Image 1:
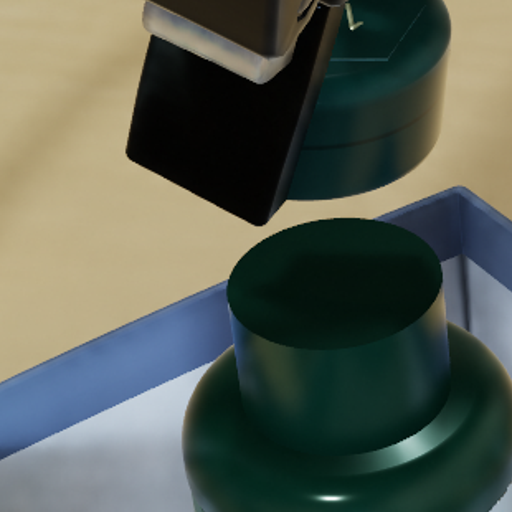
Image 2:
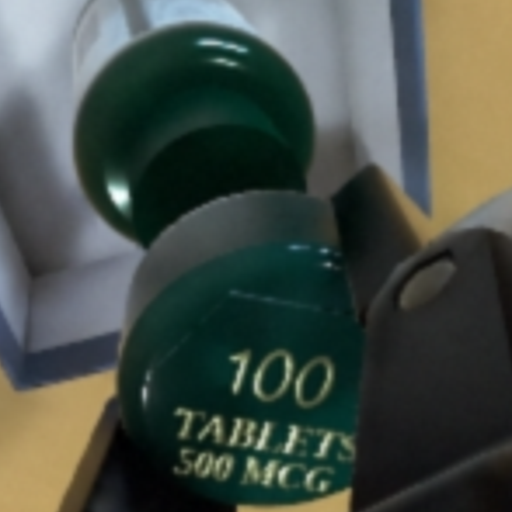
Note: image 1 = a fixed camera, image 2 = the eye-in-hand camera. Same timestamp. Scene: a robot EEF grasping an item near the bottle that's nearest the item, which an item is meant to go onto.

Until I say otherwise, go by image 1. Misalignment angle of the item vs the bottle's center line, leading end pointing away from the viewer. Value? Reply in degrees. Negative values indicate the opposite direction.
2

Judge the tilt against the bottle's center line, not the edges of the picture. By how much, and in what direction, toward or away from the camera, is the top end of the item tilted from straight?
2° toward the camera

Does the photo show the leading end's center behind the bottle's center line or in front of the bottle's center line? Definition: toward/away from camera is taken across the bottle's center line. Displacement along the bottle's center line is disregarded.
Behind

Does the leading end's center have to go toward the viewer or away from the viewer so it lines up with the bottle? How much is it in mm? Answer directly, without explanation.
Toward, 3.4 mm

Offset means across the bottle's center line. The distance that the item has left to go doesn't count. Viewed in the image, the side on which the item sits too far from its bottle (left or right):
Left

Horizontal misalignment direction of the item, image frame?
left

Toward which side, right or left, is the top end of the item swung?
right
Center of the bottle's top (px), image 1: (334, 281)
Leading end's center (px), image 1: (299, 118)
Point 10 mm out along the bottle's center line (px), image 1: (327, 225)
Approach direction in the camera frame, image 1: [0.11, 0.78, 0.62]
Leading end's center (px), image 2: (264, 314)
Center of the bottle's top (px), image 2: (221, 207)
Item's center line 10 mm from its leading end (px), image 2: (273, 356)
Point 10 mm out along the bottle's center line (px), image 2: (233, 236)
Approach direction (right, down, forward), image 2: [-0.20, -0.46, 0.87]
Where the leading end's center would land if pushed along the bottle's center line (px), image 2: (228, 226)
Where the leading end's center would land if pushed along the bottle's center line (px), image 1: (317, 269)

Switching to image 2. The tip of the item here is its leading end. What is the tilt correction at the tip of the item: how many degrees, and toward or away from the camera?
6° toward the camera

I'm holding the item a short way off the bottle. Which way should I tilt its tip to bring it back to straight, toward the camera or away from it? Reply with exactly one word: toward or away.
toward
